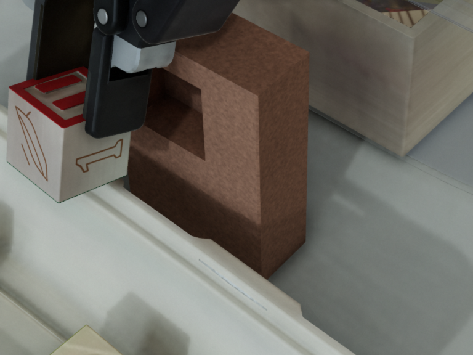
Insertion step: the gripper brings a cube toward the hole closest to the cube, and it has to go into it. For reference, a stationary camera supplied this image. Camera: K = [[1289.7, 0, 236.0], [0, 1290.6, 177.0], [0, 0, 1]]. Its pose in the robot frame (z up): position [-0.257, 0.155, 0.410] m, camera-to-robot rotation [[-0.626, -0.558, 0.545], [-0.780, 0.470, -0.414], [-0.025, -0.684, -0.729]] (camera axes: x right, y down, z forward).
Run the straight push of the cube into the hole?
Not yet. Swing the cube's back end 15 degrees down in the image and 7 degrees farther from the camera, pivoting on its leading end. Move the cube 10 mm down in the image. Then guide it straight in.

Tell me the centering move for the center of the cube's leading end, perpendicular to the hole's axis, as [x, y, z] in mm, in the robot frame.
[-8.1, -1.7, -5.2]

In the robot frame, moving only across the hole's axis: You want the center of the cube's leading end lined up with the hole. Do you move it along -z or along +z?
-z

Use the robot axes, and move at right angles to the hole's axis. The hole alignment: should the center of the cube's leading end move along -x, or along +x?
-x

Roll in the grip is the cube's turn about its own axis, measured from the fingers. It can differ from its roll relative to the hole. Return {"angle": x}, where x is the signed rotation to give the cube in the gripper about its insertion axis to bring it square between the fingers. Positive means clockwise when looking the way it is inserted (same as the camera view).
{"angle": -2}

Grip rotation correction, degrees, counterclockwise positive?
+2°

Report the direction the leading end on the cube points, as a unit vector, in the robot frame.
[0.07, -0.96, -0.26]

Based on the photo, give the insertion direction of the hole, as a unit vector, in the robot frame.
[0.20, -0.98, 0.00]

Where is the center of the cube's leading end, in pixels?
(103,119)

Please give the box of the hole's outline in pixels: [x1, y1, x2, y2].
[125, 47, 205, 161]

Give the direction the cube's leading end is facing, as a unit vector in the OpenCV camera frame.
[0.72, -0.32, 0.62]

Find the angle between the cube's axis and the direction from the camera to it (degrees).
56 degrees

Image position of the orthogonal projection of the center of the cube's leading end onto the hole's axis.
(122,140)

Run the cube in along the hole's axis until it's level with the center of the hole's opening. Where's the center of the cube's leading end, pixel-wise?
(147,84)
